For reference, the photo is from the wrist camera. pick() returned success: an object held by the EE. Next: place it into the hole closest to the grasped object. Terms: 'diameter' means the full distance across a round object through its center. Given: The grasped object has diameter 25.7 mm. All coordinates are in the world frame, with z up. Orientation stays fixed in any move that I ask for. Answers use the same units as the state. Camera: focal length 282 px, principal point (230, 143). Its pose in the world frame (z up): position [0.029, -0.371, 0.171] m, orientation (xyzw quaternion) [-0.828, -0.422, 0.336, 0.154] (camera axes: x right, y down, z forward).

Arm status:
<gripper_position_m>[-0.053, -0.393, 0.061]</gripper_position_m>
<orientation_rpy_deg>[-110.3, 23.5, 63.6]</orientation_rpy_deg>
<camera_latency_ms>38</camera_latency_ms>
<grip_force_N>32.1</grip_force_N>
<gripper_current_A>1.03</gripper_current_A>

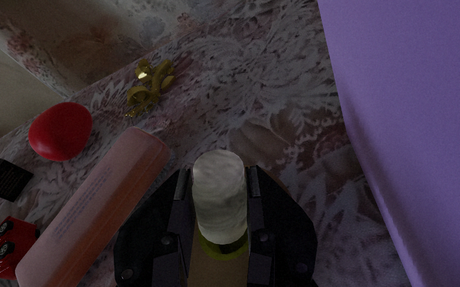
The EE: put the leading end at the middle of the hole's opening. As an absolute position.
[-0.053, -0.393, 0.056]
